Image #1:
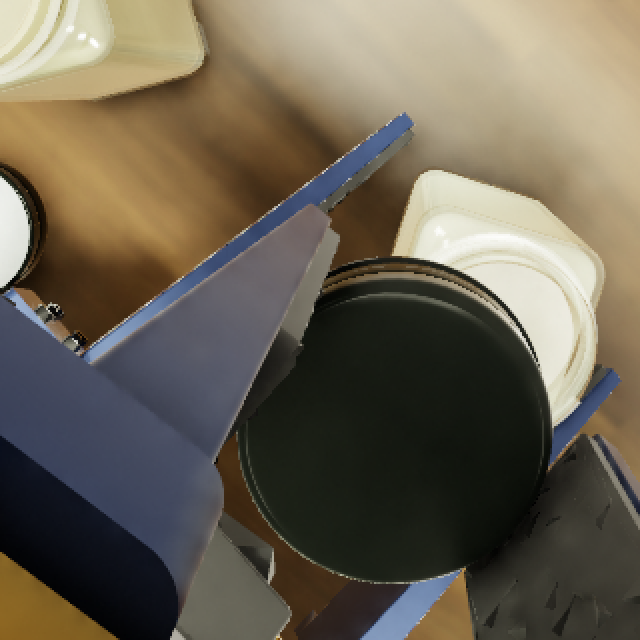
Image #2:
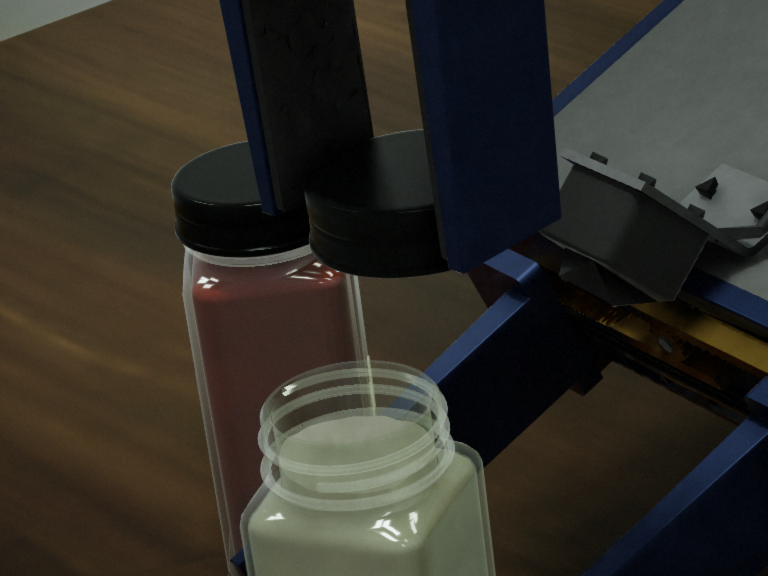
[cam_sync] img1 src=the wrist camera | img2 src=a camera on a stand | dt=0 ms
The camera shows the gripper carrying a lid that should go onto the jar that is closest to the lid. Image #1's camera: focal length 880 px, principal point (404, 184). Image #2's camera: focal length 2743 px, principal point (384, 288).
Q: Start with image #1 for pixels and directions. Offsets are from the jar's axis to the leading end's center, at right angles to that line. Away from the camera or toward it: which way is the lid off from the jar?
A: toward
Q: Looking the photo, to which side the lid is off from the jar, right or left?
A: Left
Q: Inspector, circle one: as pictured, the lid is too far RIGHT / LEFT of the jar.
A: Left
